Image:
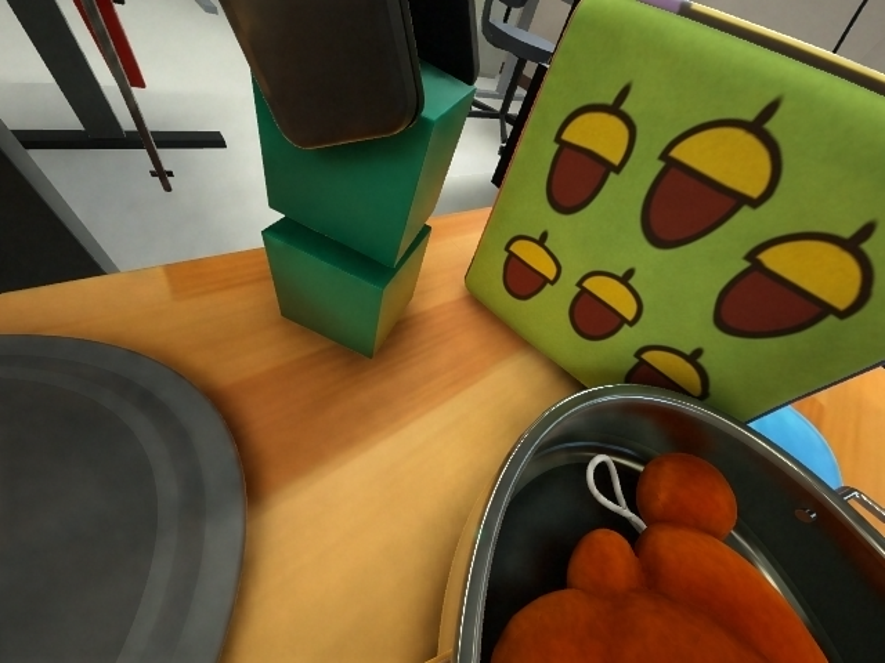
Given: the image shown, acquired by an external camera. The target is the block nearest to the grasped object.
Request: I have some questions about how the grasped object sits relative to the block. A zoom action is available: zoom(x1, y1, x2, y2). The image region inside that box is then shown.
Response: zoom(190, 130, 530, 470)
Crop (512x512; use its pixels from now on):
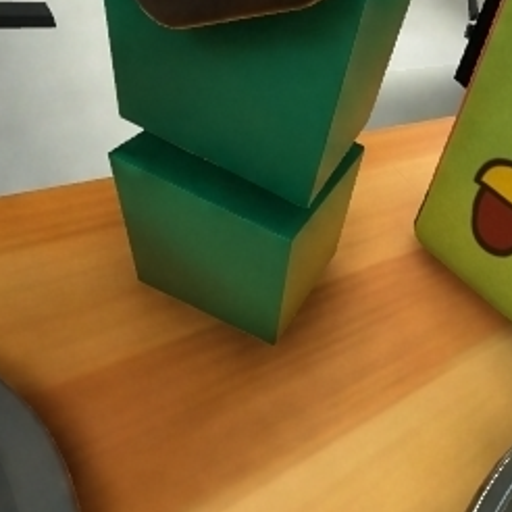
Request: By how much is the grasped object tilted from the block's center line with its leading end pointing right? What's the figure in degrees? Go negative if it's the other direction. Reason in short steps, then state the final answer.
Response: Leading end at (261, 120)
10 mm back along its center line: (270, 60)
If it were straight, that would be at (265, 58)
The difference has a component of 4.7 px right
At about 7.18 px/mm, that's 4.7 / 7.18 = 0.7 mm
Its top leans asin(0.7 / 10) = 4° that way, so its leading end points left
Answer: -4
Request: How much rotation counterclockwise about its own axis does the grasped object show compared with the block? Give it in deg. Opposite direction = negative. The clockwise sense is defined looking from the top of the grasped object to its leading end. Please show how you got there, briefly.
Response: Across its leading end, its midline runs from (179, 78) to (341, 160)
Matched to the block, that would run from (182, 76) to (339, 162)
So it's rolled about 3° counterclockwise
Answer: 3
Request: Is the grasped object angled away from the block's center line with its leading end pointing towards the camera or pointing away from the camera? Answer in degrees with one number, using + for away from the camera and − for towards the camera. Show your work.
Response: Leading end at (261, 120)
10 mm back along its center line: (270, 60)
If it were straight, that would be at (265, 58)
The difference has a component of 0.7 px towards the camera
At about 3.38 px/mm, that's 0.7 / 3.38 = 0.2 mm
Its top leans asin(0.2 / 10) = 1° that way, so its leading end points away from the camera
Answer: 1
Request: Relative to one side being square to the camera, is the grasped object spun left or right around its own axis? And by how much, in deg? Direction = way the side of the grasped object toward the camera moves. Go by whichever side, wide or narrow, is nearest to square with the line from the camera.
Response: Left, 22°
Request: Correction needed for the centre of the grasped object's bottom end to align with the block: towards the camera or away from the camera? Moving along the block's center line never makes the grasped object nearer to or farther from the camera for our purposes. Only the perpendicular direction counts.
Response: Towards
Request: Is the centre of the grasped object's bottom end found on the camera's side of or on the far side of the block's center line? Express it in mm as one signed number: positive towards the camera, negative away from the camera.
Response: -4.2
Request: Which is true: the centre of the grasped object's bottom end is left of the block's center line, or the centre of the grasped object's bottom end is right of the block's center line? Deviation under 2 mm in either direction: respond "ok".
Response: ok
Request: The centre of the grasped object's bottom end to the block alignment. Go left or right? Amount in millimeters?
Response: Left, 1.2 mm
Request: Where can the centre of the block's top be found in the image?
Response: (252, 148)
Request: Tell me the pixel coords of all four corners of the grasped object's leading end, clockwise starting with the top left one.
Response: (117, 118), (226, 48), (368, 121), (306, 211)
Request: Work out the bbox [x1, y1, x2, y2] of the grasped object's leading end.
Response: [117, 48, 368, 211]
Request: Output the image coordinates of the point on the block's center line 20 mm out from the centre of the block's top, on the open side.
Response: (259, 14)
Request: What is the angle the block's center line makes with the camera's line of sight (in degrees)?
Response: 54°
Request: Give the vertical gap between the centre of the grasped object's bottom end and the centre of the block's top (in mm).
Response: 2.7 mm
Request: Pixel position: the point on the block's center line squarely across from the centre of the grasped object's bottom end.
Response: (253, 134)
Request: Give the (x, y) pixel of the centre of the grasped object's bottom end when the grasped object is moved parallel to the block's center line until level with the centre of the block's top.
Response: (260, 134)
